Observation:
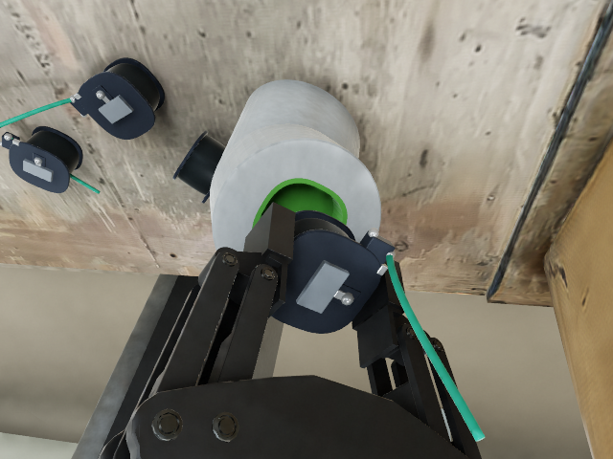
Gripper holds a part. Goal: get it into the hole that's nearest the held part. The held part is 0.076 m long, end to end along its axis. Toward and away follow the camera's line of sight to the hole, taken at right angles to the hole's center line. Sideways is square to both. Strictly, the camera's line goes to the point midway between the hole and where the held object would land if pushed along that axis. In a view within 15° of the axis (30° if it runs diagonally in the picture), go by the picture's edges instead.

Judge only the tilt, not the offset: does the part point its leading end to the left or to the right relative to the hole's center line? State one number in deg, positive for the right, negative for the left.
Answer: 4
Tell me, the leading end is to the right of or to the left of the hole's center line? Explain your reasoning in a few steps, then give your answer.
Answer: Leading end at (309,252), hole at (300,225)
Gap along the axis ≈ 21.2 mm
Pushed straight in, it lands at (296,229)
Its miss has a component of 5.6 px to the left
Scale that way ≈ 2.51 px/mm
Offset = 5.6 / 2.51 = 2.2 mm
Final answer: Left
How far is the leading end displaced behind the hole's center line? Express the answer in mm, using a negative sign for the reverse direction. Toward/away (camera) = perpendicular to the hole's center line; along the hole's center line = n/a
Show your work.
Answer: Leading end at (309,252), hole at (300,225)
Gap along the axis ≈ 21.2 mm
Pushed straight in, it lands at (296,229)
Its miss has a component of 2.1 px away from the viewer
Scale that way ≈ 2.26 px/mm
Offset = 2.1 / 2.26 = 0.9 mm
Final answer: 0.9
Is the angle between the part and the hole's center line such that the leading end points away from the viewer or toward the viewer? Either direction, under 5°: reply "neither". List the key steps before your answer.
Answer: If it were straight, the part would be seen about 29° from end-on
It's seen about 31° from end-on
Its back end leans 31 - 29 = 2° away from the viewer, so its leading end points toward the viewer
Final answer: neither
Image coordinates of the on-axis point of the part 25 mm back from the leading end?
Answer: (324,292)
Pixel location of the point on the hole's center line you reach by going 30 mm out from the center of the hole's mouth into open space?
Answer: (320,258)
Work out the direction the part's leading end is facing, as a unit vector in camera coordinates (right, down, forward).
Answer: [-0.18, -0.44, 0.88]
